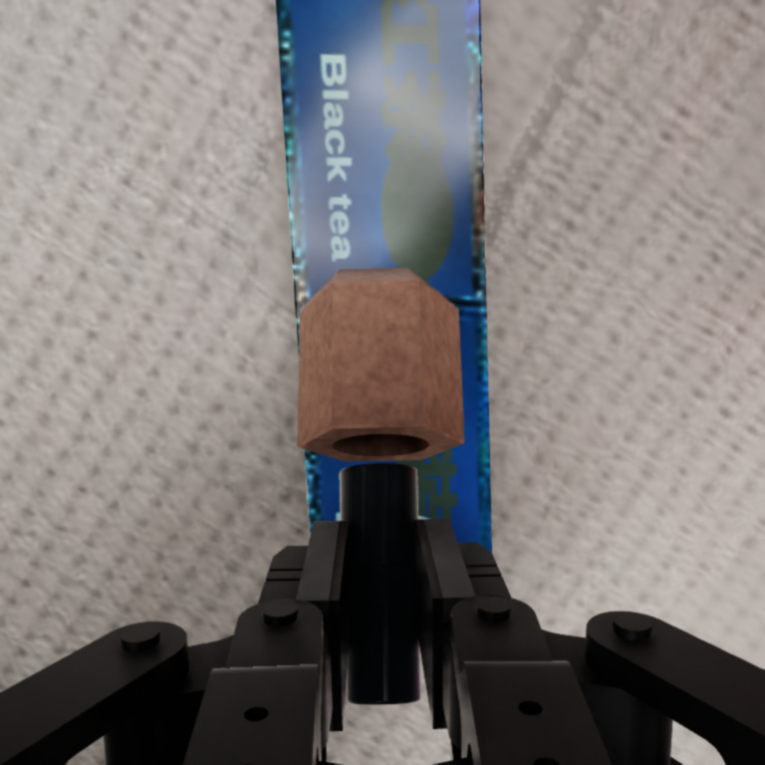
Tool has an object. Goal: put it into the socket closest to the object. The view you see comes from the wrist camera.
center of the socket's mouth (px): (380, 445)
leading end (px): (378, 470)
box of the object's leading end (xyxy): [339, 462, 417, 477]
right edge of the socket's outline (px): (429, 445)
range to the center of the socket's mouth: 16.0 cm
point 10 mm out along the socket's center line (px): (381, 494)
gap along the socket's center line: 4.6 mm
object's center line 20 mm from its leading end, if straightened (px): (379, 570)
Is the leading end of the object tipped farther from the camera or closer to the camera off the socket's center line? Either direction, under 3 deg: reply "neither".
neither
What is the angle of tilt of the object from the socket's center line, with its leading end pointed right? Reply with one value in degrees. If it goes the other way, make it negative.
-1
